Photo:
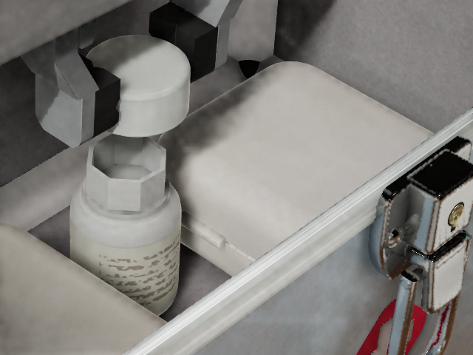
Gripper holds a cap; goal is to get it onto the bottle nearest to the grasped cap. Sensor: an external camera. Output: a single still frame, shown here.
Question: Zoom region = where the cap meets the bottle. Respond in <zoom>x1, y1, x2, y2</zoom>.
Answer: <zoom>60, 30, 290, 260</zoom>
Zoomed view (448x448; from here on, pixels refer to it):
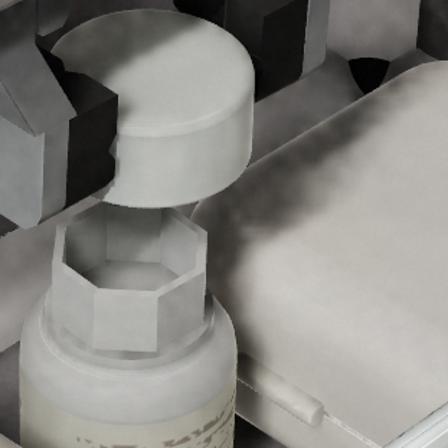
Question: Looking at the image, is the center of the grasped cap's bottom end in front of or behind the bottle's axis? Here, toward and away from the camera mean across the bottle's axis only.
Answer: in front
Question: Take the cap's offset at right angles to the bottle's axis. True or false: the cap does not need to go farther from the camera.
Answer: False
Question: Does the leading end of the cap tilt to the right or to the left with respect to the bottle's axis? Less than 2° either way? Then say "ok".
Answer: ok
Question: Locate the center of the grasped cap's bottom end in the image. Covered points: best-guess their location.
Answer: (148, 146)
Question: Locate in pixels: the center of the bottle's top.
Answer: (130, 247)
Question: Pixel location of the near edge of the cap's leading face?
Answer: (147, 209)
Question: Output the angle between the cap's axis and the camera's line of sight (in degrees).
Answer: 53.0
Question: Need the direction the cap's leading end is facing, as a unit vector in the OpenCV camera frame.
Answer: [-0.05, 0.77, 0.63]
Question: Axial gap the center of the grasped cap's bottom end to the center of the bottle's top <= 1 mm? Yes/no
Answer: no
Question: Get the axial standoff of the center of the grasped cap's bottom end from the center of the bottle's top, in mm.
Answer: 22.9
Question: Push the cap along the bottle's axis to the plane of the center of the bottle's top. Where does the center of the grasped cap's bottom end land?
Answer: (146, 269)
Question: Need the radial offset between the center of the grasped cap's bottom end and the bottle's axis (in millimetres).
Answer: 5.7
